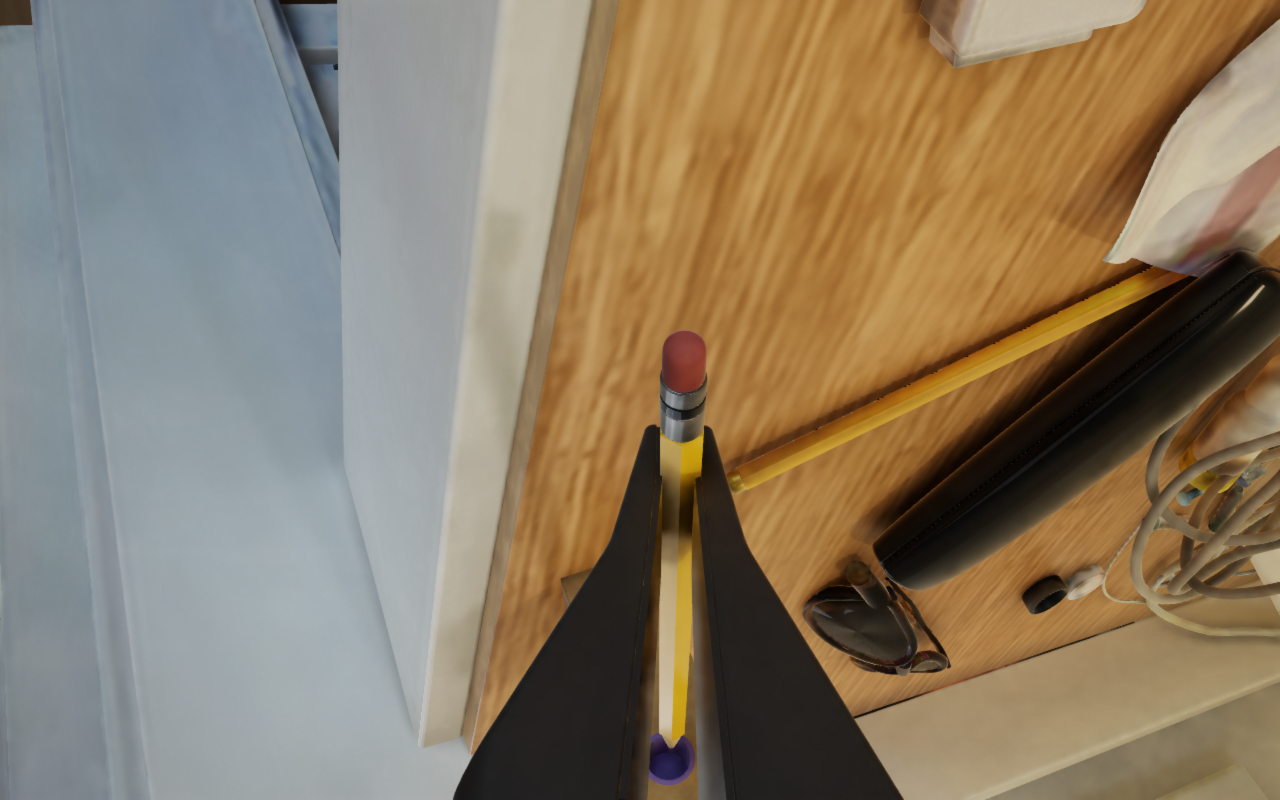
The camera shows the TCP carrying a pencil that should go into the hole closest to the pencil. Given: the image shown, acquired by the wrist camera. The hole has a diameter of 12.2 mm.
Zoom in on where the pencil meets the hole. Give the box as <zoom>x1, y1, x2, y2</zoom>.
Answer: <zoom>630, 670, 760, 800</zoom>
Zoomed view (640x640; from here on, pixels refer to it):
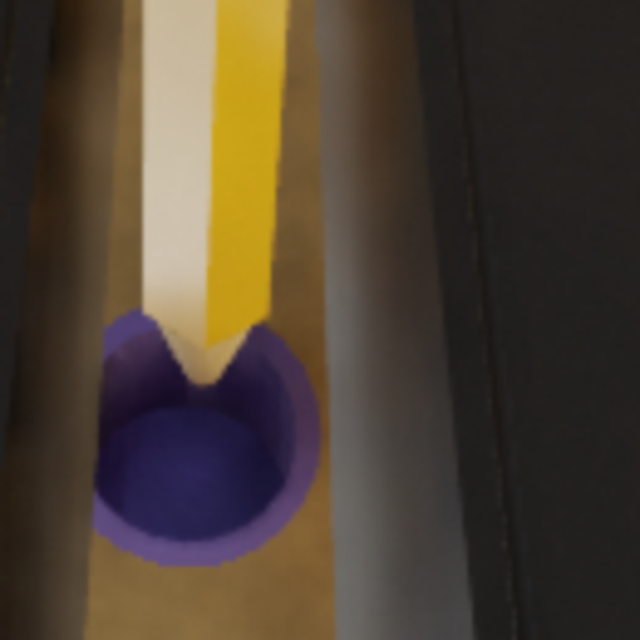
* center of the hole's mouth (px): (187, 431)
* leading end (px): (203, 366)
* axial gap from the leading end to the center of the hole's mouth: 3.9 mm
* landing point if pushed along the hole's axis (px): (202, 390)
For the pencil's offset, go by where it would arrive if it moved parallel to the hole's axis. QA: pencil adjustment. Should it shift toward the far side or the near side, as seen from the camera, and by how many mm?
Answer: Near side, 2.3 mm
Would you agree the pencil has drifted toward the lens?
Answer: No
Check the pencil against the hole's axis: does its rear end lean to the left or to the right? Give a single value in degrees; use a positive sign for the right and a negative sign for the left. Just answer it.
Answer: 0.1
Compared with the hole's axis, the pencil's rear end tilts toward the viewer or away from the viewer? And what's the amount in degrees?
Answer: toward, 1.6°
